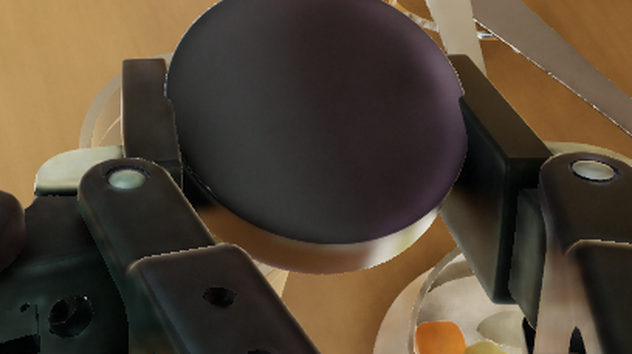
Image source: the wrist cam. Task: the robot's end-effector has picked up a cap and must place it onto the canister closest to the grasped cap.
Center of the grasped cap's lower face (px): [303, 136]
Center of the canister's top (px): [193, 147]
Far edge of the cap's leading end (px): [320, 22]
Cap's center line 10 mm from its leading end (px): [312, 104]
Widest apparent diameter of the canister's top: 232 px
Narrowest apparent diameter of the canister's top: 203 px
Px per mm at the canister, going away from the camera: 5.3
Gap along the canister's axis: 11.1 mm
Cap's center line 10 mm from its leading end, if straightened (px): [312, 104]
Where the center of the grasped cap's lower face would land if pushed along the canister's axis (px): [294, 169]

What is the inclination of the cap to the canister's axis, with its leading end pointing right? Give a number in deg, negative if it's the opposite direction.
0

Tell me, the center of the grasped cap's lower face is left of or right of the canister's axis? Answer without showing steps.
Right

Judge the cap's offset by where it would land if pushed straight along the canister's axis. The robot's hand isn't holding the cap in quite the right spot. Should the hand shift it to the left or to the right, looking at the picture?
It should shift it to the left.

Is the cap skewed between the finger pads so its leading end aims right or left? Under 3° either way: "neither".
neither
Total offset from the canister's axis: 16.9 mm
